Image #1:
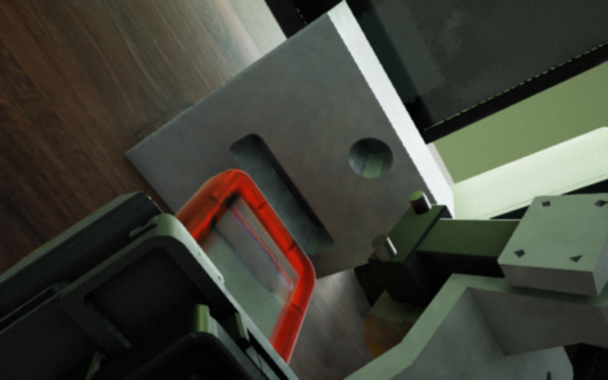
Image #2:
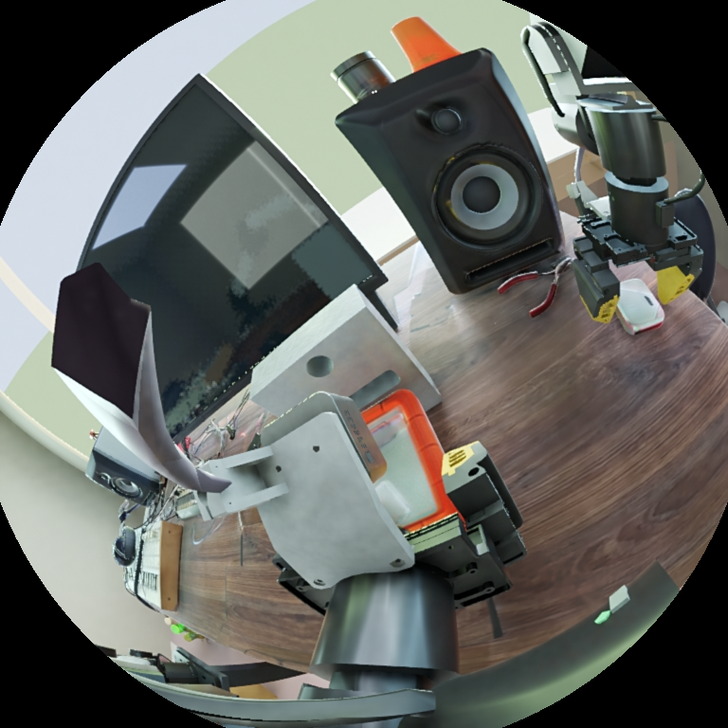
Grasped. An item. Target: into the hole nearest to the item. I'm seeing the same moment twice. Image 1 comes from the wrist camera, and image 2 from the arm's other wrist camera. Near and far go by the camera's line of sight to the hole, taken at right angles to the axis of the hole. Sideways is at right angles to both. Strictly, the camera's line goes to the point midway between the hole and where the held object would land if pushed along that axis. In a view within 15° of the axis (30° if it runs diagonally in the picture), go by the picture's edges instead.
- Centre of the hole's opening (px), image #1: (283, 198)
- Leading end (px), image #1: (269, 224)
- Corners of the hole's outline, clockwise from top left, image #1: (225, 147), (256, 129), (337, 245), (306, 256)
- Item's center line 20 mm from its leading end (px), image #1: (256, 246)
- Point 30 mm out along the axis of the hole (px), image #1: (265, 229)
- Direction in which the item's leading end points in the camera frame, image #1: [0.26, -0.51, 0.82]
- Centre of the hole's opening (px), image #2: (360, 399)
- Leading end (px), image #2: (373, 411)
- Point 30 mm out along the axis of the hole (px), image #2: (368, 424)
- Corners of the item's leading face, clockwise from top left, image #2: (338, 425), (399, 386), (409, 396), (350, 433)
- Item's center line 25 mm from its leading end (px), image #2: (380, 433)
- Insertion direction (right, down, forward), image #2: [-0.22, -0.62, 0.75]
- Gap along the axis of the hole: 14.2 mm
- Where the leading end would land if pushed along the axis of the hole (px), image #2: (369, 400)
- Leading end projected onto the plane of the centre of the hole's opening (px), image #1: (277, 210)
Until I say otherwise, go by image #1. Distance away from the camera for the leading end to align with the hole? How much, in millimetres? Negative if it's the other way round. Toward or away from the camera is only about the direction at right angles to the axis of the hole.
-9.8
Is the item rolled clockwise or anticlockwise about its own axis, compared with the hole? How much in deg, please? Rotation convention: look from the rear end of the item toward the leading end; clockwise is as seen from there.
1° clockwise
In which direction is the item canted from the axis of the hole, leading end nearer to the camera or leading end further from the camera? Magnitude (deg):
0°
